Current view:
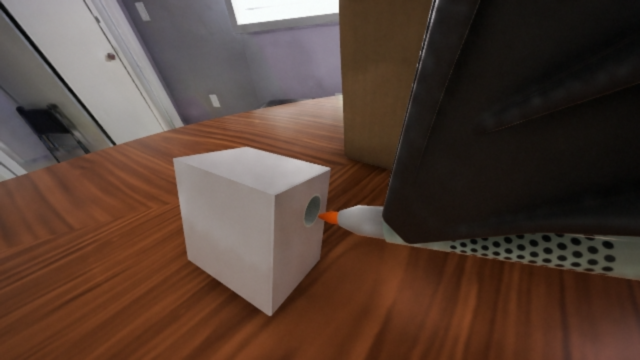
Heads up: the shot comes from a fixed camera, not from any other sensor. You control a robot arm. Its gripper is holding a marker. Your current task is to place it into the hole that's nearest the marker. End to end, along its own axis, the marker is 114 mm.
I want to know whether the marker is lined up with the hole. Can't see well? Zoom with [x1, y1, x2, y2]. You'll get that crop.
[280, 170, 410, 300]
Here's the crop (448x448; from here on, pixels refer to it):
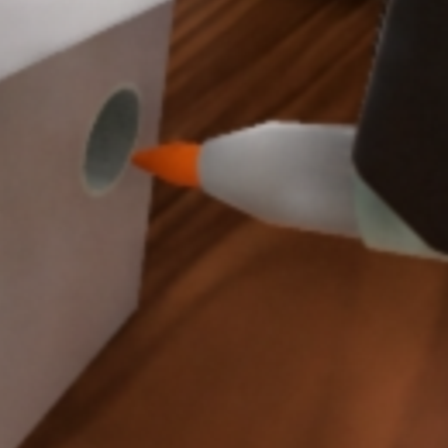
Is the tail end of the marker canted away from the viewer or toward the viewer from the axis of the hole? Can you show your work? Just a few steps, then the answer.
If it were straight, the marker would be seen about 67° from end-on
It's seen about 61° from end-on
Its tail end leans 67 - 61 = 6° toward the viewer, so its leading end points away from the viewer
Final answer: toward
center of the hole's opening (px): (113,139)
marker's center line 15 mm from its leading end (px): (258,171)
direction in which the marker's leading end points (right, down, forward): [-0.88, 0.00, 0.48]
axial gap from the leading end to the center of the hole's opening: 2.4 mm
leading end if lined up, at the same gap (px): (131,146)
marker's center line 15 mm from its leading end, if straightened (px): (255,205)
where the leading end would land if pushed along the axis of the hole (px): (111,151)
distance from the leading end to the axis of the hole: 1.5 mm
